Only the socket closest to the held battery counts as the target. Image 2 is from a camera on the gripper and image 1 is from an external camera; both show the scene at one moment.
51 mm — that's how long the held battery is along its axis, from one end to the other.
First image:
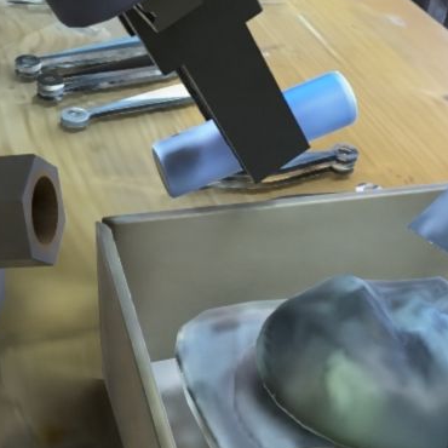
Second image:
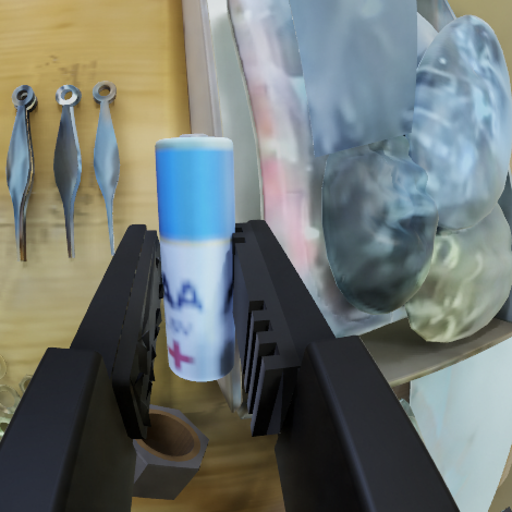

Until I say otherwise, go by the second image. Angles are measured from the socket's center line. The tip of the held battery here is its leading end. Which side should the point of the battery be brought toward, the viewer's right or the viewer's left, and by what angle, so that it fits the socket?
The viewer's left, 24°
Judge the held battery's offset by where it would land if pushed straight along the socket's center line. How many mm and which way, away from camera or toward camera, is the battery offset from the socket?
7.5 mm toward the camera.
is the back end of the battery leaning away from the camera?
no
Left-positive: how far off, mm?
1.1 mm
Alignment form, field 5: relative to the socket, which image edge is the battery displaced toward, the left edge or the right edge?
Left edge
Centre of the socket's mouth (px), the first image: [45, 210]
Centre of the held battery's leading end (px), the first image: [160, 172]
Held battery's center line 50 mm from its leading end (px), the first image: [344, 97]
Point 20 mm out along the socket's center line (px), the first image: [123, 206]
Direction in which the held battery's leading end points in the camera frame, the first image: [-0.91, 0.36, -0.18]
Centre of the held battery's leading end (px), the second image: [201, 365]
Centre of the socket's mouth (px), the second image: [165, 433]
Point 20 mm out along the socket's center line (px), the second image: [195, 385]
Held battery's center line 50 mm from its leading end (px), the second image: [194, 139]
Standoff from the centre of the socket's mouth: 30.1 mm
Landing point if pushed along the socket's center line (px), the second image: [152, 446]
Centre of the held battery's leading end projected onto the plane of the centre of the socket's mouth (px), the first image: [42, 180]
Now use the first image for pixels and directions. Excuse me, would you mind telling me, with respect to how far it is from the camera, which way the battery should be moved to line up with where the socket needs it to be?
Farther from the camera
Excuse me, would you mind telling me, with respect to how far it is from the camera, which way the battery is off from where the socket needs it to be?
Too near the camera
